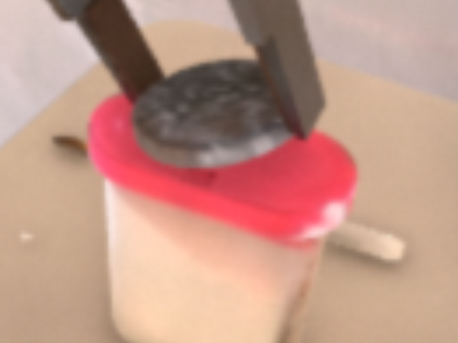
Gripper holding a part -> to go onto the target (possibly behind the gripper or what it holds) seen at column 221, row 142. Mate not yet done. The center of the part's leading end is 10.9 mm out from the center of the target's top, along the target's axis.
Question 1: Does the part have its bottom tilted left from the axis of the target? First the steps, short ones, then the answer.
Bottom at [224, 118]
10 mm back along its center line: [220, 93]
If it were straight, that would be at [225, 95]
The difference has a component of 6.1 px left
At about 2.89 px/mm, that's 6.1 / 2.89 = 2.1 mm
Its tail end leans asin(2.1 / 10) = 12° that way, so its bottom points right
Answer: no
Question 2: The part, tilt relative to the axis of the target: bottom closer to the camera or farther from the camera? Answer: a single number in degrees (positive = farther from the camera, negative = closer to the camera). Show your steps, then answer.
If it were straight, the part would be seen about 52° from end-on
It's seen about 61° from end-on
Its tail end leans 61 - 52 = 9° farther from the camera, so its bottom points closer to the camera
Answer: -9
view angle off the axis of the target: 50°
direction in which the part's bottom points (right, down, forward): [0.15, 0.84, 0.52]
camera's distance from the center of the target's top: 27.1 cm
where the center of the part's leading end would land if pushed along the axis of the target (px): [222, 141]
